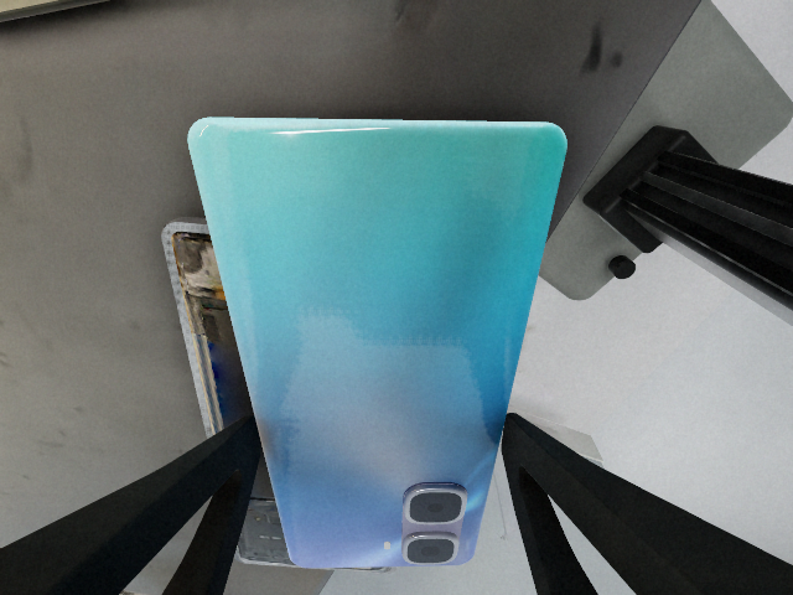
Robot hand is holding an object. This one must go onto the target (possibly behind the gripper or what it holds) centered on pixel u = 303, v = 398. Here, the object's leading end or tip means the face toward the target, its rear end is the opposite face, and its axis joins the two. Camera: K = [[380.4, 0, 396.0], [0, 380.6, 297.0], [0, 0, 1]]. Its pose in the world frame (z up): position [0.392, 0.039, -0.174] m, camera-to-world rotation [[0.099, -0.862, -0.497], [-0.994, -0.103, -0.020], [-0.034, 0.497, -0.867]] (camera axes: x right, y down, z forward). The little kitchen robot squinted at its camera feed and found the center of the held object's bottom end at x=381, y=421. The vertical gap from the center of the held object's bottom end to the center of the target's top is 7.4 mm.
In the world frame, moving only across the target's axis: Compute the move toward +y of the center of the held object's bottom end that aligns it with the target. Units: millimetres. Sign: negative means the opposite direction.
+24.7
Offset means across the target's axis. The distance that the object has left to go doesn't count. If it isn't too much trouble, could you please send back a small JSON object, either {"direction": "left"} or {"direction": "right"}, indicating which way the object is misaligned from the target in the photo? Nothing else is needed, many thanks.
{"direction": "right"}
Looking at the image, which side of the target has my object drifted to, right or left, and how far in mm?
Right, 24.3 mm
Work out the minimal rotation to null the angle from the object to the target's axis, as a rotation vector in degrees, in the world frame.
[-3, 0, 0]
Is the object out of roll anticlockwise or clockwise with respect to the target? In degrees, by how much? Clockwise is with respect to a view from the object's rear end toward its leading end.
5 deg anticlockwise
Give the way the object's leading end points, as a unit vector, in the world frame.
[0.01, 0.06, -1.00]
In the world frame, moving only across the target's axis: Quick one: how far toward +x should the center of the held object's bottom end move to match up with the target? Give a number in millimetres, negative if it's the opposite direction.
-1.4
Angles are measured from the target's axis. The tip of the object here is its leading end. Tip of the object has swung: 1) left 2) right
1
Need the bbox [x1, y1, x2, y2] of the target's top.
[158, 224, 432, 507]
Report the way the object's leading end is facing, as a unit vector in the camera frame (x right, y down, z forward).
[-0.02, -0.51, 0.86]
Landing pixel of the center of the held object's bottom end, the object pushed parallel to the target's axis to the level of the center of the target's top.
x=383, y=403
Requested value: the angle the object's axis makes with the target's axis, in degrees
3
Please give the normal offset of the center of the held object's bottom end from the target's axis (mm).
24.7
